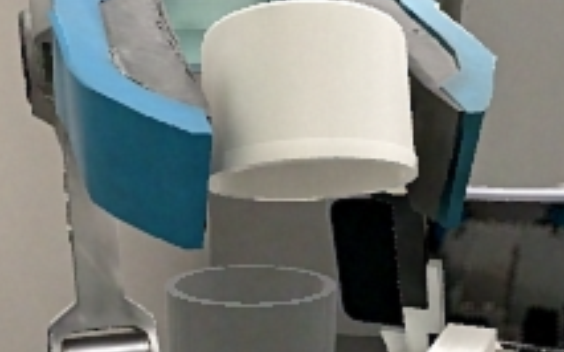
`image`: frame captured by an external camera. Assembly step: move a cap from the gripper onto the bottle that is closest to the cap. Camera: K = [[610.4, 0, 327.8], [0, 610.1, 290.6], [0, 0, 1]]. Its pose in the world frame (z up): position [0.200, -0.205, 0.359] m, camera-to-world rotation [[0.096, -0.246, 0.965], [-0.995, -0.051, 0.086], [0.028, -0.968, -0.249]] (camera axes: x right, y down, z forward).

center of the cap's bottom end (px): (310,182)
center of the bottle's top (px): (251,283)
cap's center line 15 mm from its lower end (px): (306,106)
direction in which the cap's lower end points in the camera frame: [0.05, 1.00, -0.01]
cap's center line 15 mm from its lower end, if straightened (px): (312,102)
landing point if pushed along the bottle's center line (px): (308,286)

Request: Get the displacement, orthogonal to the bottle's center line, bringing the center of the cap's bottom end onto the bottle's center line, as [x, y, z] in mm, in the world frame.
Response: [0.3, 11.8, 0.0]

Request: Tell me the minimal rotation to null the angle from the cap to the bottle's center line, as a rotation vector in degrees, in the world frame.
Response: [6, -15, 0]

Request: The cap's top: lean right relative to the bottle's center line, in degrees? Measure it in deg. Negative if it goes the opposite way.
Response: -4

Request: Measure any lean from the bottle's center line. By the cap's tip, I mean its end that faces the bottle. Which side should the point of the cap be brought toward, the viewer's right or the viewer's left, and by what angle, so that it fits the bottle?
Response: The viewer's left, 4°

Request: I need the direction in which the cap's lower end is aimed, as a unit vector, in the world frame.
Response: [-0.25, -0.11, -0.96]

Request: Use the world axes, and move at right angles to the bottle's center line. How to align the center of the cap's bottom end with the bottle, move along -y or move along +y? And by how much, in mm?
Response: +y, 12 mm

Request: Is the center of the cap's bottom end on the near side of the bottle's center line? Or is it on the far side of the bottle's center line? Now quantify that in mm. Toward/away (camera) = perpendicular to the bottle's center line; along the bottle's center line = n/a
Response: Unclear from this view: probably between 7 mm to the near side and 3 mm to the far side. A closer look or another angle would help.

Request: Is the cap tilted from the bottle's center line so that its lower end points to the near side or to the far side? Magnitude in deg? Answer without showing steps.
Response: near side, 16°

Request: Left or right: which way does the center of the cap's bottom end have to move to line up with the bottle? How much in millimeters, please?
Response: left, 12 mm
